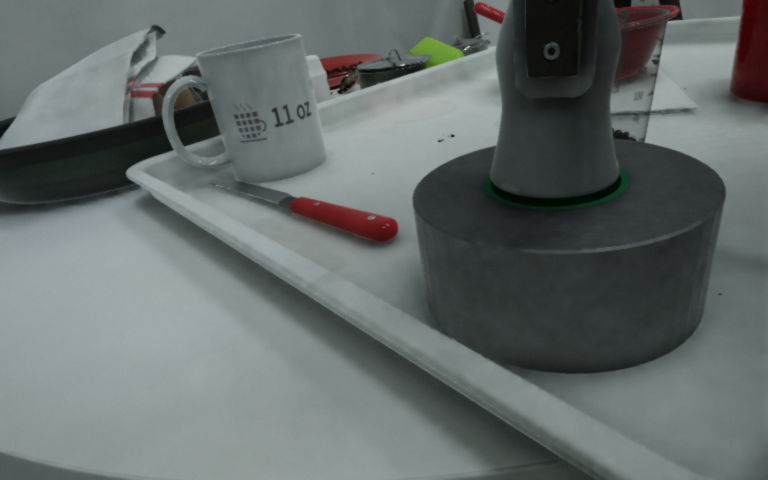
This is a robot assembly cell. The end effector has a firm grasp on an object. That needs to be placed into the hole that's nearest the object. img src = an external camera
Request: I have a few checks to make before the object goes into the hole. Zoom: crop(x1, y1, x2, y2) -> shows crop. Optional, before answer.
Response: crop(360, 0, 640, 280)
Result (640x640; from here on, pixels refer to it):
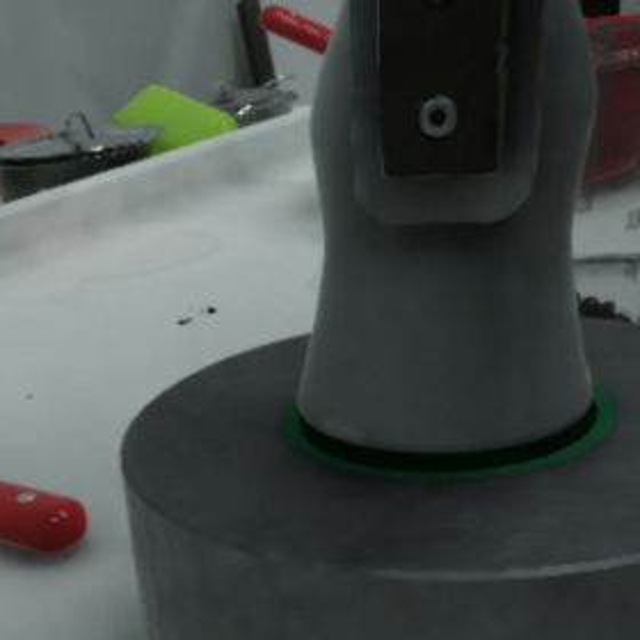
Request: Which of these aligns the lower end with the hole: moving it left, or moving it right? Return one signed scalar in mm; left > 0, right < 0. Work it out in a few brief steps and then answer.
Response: Lower end at x=438, y=397, hole at x=441, y=412
Gap along the axis ≈ 2.9 mm
Pushed straight in, it lands at x=438, y=414
Its miss has a component of 3.0 px left
Scale that way ≈ 6.46 px/mm
Offset = 3.0 / 6.46 = 0.5 mm
So: -0.5
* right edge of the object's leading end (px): x=591, y=394
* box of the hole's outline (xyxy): [298, 363, 597, 471]
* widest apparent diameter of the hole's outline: 299 px
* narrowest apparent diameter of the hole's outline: 108 px
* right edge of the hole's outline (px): x=597, y=407
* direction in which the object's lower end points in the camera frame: [0.14, 0.87, 0.47]
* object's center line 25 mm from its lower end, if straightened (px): x=439, y=243
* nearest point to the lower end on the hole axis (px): x=441, y=395
